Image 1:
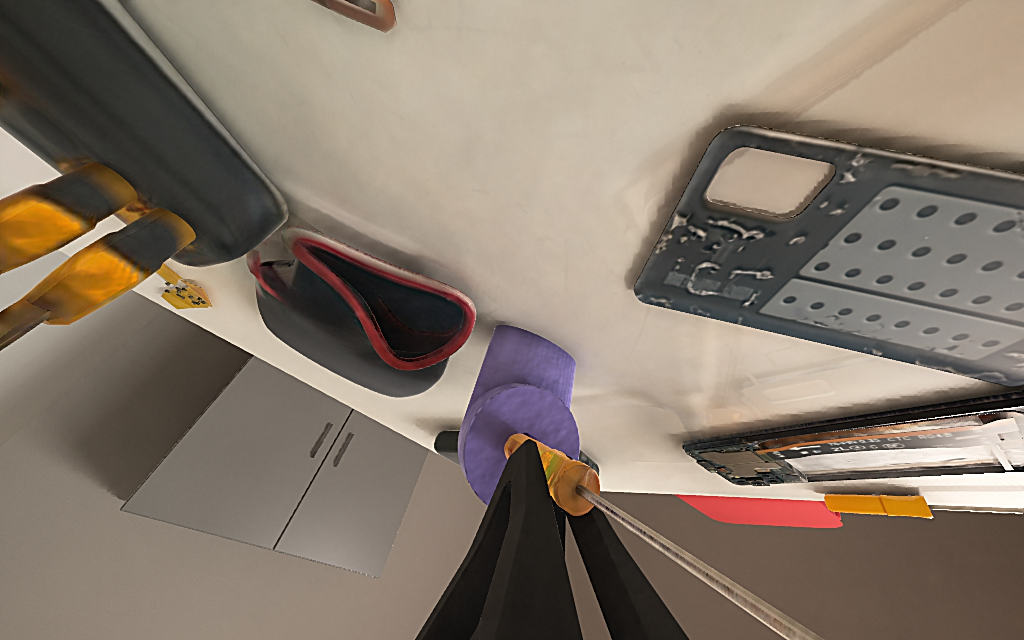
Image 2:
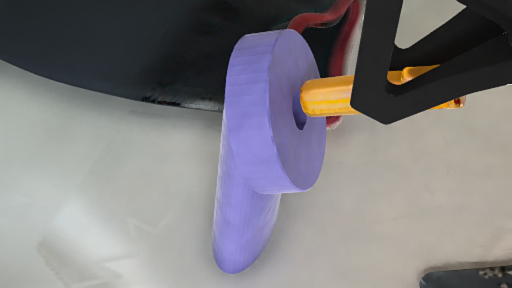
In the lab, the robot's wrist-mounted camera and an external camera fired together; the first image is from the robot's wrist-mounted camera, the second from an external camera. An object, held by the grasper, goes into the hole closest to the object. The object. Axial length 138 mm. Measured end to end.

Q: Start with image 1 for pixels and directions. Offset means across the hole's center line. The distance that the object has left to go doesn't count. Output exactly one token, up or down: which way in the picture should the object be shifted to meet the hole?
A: down
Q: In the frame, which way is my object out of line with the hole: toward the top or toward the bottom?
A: top
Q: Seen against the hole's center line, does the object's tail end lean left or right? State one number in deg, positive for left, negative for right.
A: 0
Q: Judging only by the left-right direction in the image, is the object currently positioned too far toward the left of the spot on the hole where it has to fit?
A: Yes
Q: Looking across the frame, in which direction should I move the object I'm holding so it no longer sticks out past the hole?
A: To the right.
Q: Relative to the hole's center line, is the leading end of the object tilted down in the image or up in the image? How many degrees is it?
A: down, 1°
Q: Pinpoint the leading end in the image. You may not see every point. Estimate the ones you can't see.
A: (516, 447)
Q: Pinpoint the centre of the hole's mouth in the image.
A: (525, 448)
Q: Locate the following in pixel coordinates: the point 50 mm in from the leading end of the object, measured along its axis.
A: (573, 485)
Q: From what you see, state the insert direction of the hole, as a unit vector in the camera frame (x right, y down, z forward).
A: [-0.32, 0.12, 0.94]
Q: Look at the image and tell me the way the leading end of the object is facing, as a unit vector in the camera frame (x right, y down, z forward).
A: [-0.32, 0.13, 0.94]
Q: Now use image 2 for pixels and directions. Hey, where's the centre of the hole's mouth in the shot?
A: (299, 110)
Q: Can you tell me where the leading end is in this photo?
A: (303, 99)
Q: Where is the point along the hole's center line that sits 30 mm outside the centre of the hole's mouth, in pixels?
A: (386, 101)
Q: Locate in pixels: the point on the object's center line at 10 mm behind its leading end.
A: (331, 96)
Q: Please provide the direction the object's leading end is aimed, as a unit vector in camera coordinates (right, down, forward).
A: [-0.92, 0.07, 0.38]
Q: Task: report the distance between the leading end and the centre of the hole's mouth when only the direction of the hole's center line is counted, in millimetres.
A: 0.8 mm
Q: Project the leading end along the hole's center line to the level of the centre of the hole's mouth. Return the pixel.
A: (301, 99)
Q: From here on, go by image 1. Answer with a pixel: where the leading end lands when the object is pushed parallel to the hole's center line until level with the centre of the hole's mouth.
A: (515, 446)
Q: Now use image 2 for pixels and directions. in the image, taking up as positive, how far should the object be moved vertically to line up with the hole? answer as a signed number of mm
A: -3.5 mm
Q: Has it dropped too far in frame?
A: No
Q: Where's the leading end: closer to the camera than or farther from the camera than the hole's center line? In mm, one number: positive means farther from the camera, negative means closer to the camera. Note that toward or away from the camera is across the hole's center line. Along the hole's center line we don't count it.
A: 3.0
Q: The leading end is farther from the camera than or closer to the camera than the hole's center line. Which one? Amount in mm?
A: farther, 3.0 mm
